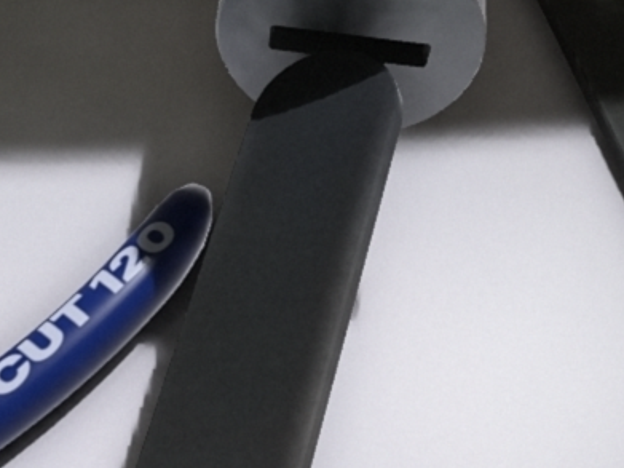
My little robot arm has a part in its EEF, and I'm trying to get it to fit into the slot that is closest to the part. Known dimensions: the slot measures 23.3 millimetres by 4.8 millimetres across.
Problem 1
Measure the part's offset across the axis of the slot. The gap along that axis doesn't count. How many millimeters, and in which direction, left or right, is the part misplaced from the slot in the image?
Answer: 0.7 mm, left
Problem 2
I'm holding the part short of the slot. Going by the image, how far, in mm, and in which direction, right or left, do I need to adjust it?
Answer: 0.7 mm, right
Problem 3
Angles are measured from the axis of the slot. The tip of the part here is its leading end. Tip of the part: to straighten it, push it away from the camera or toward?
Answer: Away
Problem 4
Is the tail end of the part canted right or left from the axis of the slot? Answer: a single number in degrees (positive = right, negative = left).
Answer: -10
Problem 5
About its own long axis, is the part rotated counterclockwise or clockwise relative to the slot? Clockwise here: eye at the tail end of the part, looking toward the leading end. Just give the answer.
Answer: Counterclockwise
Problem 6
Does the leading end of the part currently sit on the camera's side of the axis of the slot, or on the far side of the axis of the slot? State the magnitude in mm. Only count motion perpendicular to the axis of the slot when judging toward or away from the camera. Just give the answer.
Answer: Far side, 0.5 mm
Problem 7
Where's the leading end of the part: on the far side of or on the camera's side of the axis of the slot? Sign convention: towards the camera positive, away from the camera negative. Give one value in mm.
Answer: -0.5
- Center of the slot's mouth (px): [349, 46]
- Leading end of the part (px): [343, 55]
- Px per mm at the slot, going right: 6.9
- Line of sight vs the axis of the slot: 45°
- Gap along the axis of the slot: 1.3 mm
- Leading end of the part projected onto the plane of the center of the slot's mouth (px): [344, 48]
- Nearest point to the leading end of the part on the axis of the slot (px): [348, 53]
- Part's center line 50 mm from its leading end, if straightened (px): [317, 360]
